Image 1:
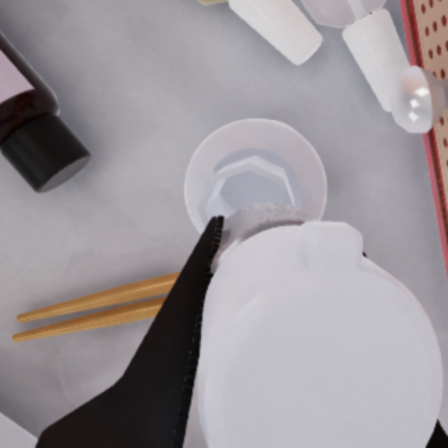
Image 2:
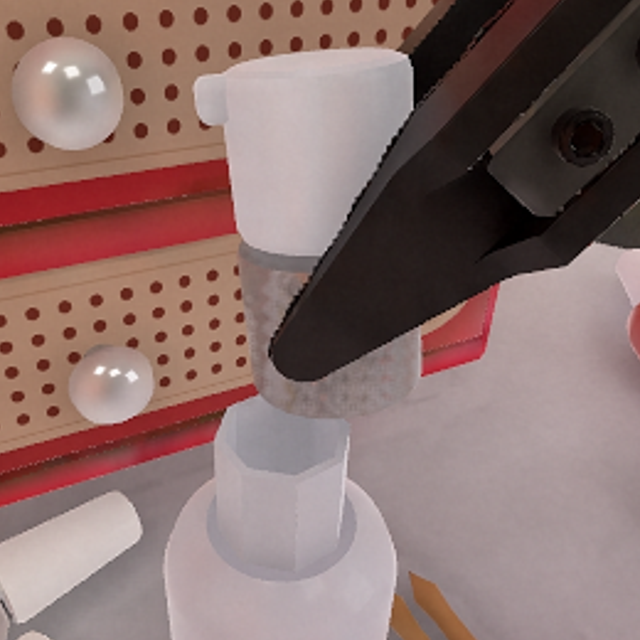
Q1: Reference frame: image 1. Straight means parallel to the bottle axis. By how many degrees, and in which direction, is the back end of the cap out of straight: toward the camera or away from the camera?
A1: 6°, toward the camera
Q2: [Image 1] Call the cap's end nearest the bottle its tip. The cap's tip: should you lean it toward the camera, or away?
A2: toward
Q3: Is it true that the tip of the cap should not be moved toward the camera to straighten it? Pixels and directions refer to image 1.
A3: No
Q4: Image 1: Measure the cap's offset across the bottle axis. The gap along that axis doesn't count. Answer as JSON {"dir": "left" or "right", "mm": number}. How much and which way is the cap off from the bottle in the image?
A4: {"dir": "right", "mm": 7}
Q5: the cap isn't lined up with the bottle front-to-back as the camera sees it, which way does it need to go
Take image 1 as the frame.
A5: forward, toward the camera
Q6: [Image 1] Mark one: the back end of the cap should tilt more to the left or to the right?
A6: left
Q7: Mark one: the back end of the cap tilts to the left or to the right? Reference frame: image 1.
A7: right
